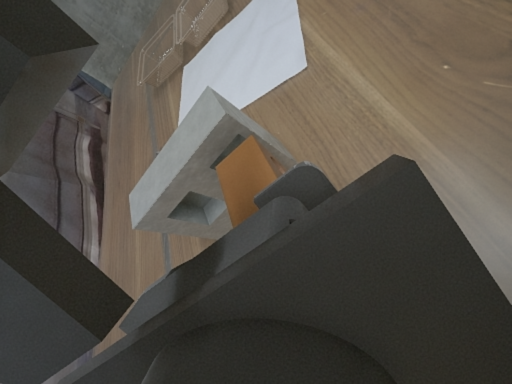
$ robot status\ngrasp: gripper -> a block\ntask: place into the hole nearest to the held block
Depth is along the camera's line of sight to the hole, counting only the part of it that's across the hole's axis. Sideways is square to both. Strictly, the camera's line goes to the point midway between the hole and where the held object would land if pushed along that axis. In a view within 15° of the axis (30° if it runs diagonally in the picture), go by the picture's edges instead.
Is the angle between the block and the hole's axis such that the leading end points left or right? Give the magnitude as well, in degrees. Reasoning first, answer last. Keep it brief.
Leading end at (253, 168)
20 mm back along its center line: (260, 183)
If it were straight, that would be at (263, 184)
The difference has a component of 1.7 px left
At about 1.27 px/mm, that's 1.7 / 1.27 = 1.3 mm
Its tail end leans asin(1.3 / 20) = 4° that way, so its leading end points right
Answer: Right, 4°

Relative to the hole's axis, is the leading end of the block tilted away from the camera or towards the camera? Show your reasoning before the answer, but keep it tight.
Leading end at (253, 168)
20 mm back along its center line: (260, 183)
If it were straight, that would be at (263, 184)
The difference has a component of 2.2 px towards the camera
At about 0.76 px/mm, that's 2.2 / 0.76 = 2.9 mm
Its tail end leans asin(2.9 / 20) = 8° that way, so its leading end points away from the camera
Answer: Away

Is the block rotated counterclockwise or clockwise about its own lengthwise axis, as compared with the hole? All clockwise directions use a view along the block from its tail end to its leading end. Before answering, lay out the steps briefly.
Across its leading end, its midline runs from (236, 182) to (270, 153)
Matched to the hole, that would run from (238, 183) to (269, 151)
So it's rolled about 7° clockwise
Answer: Clockwise

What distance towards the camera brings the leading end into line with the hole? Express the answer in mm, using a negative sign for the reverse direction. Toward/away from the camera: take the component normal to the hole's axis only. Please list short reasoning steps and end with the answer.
Leading end at (253, 168), hole at (244, 162)
Gap along the axis ≈ 20.4 mm
Pushed straight in, it lands at (244, 153)
Its miss has a component of 7.3 px towards the camera
Scale that way ≈ 0.78 px/mm
Offset = 7.3 / 0.78 = 9.4 mm
Answer: -9.4
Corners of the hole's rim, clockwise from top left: (238, 133), (275, 157), (249, 184), (209, 167)
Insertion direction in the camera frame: [-0.41, -0.70, 0.58]
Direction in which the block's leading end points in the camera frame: [-0.30, -0.66, 0.69]
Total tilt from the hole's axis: 9°
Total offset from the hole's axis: 10.2 mm
